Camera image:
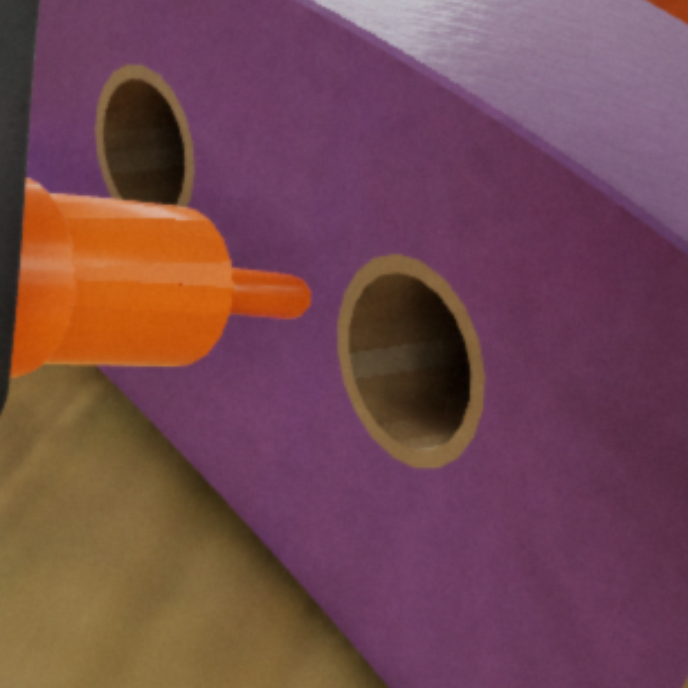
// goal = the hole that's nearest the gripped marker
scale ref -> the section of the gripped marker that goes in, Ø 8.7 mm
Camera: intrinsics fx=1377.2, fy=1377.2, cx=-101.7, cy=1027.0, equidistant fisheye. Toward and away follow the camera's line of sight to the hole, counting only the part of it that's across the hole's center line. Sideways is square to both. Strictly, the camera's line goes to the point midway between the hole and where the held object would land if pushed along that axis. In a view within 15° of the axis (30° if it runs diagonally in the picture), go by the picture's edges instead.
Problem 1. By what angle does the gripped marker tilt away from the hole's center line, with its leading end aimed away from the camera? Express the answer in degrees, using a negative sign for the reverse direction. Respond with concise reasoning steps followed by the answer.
If it were straight, the gripped marker would be seen about 53° from end-on
It's seen about 43° from end-on
Its tail end leans 53 - 43 = 10° closer to the camera, so its leading end points farther from the camera
=> 10
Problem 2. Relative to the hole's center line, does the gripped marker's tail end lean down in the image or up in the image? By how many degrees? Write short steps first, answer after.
Leading end at [304, 298]
10 mm back along its center line: [170, 287]
If it were straight, that would be at [154, 321]
The difference has a component of 28.9 px up in the image
At about 18.69 px/mm, that's 28.9 / 18.69 = 1.5 mm
Its tail end leans asin(1.5 / 10) = 9° that way, so its leading end points down in the image
=> Up, 9°
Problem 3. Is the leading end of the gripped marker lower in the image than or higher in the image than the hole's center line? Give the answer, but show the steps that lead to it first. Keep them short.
Leading end at [304, 298], hole at [407, 362]
Gap along the axis ≈ 8.4 mm
Pushed straight in, it lands at [415, 284]
Its miss has a component of 76.0 px up in the image
Scale that way ≈ 16.38 px/mm
Offset = 76.0 / 16.38 = 4.6 mm
=> Higher
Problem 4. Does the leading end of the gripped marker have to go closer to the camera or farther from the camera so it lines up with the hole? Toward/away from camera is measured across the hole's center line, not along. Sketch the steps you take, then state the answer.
Leading end at [304, 298], hole at [407, 362]
Gap along the axis ≈ 8.4 mm
Pushed straight in, it lands at [415, 284]
Its miss has a component of 23.6 px closer to the camera
Scale that way ≈ 10.71 px/mm
Offset = 23.6 / 10.71 = 2.2 mm
=> Farther
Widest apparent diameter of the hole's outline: 180 px
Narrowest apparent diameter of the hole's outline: 115 px
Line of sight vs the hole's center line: 50°
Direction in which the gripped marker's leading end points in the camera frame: [0.86, -0.27, 0.43]
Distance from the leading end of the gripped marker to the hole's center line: 5.1 mm
